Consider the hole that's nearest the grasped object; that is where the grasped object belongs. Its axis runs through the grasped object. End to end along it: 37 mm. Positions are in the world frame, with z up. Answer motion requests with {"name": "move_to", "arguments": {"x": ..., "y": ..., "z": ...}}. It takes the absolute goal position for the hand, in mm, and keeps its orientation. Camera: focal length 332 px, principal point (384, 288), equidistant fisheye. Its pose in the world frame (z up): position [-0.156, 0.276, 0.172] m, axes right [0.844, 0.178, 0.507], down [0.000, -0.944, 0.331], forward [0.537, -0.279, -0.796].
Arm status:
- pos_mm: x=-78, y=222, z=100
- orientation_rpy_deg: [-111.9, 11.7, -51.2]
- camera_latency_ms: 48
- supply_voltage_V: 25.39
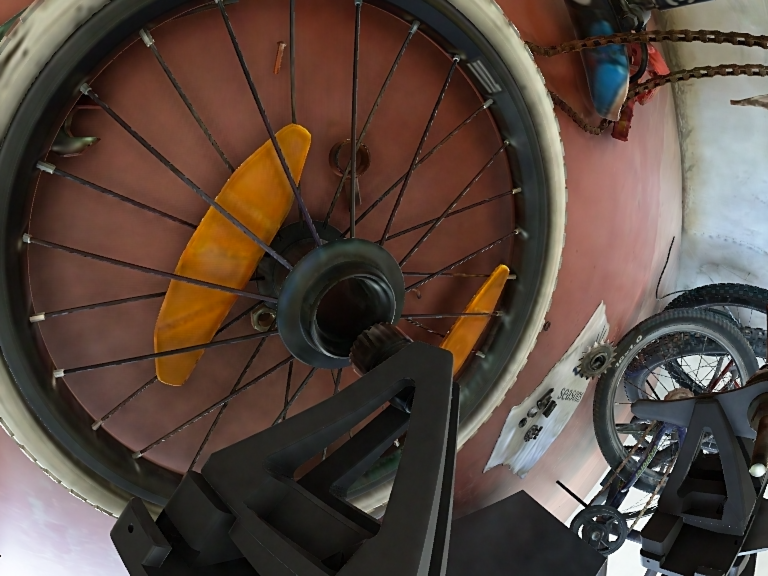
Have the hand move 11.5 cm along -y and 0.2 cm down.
{"name": "move_to", "arguments": {"x": -78, "y": 107, "z": 98}}
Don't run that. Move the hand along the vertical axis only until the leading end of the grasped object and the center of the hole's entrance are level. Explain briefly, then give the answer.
Now at x=-78, y=222, z=100
Move by x=0, y=0, z=-8
x: -78 + 0 = -78
y: 222 + 0 = 222
z: 100 - 8 = 92
Final answer: {"name": "move_to", "arguments": {"x": -78, "y": 222, "z": 92}}
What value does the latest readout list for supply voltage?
25.39 V
